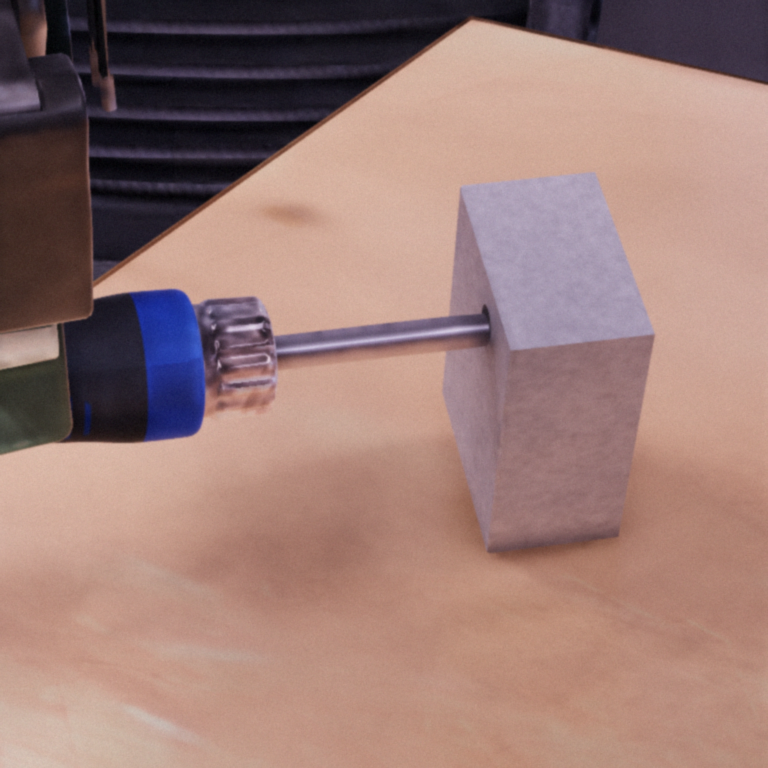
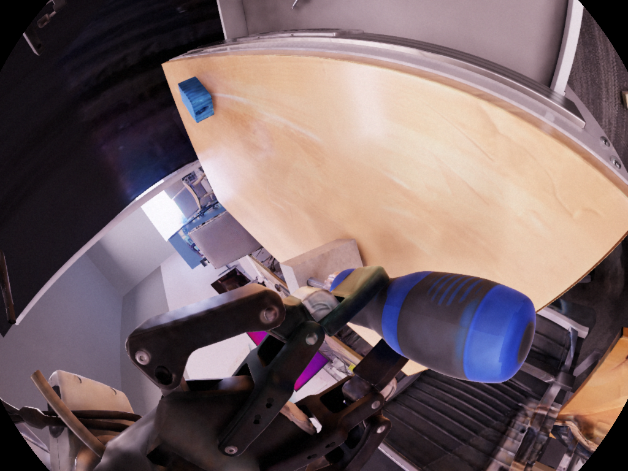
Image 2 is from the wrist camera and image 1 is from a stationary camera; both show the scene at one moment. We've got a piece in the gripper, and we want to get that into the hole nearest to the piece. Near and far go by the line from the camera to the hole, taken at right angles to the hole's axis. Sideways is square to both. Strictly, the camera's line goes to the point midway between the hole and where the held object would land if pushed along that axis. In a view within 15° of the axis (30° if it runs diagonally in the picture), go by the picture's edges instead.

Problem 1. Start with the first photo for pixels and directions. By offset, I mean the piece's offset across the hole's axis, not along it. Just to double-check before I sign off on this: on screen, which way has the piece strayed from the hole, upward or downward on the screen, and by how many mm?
Downward, 1.6 mm
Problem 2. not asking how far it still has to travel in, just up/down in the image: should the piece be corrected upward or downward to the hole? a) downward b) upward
b
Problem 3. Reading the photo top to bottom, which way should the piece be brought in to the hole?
Toward the top
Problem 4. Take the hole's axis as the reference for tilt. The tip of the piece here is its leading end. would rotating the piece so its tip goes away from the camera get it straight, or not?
no
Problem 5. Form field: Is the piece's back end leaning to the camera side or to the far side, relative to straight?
The back end leans 6° to the camera side.
